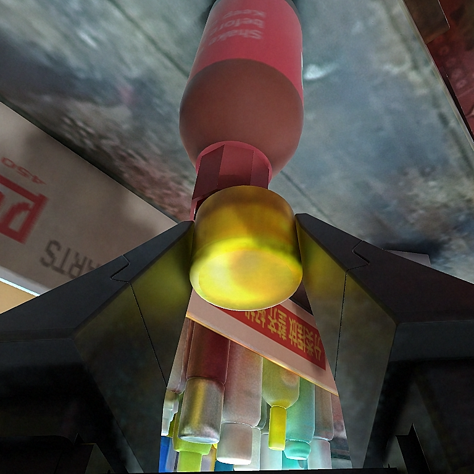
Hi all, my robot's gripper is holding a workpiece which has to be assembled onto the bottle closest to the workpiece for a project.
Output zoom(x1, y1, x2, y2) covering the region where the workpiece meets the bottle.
zoom(150, 90, 380, 320)
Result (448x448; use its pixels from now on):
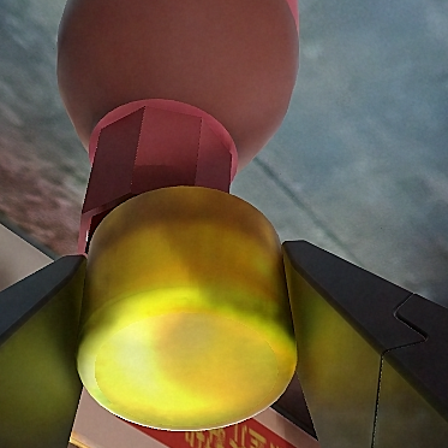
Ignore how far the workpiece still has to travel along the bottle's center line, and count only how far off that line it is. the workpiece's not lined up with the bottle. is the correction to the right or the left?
to the left
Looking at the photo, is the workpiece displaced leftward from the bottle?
No
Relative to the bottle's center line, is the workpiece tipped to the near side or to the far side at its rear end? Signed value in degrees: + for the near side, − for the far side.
+8
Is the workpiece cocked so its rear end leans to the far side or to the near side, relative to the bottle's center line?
near side
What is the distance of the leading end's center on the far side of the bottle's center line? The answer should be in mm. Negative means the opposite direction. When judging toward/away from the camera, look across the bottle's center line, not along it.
-4.8
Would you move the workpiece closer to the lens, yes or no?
No
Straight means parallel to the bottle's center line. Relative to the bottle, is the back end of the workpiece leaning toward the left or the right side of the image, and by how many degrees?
Toward the right side, 4 degrees
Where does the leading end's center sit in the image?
(185,255)
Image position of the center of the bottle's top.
(149,247)
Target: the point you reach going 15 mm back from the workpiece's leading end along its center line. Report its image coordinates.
(185,318)
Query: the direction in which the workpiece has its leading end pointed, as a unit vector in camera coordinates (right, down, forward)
[0.01, -0.71, 0.70]
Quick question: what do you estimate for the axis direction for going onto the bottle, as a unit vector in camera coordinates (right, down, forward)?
[0.10, -0.79, 0.60]
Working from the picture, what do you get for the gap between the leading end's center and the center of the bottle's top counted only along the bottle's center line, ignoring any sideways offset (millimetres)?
4.9 mm
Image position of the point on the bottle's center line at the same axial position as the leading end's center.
(146,267)
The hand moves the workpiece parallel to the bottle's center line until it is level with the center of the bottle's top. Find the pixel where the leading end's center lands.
(187,235)
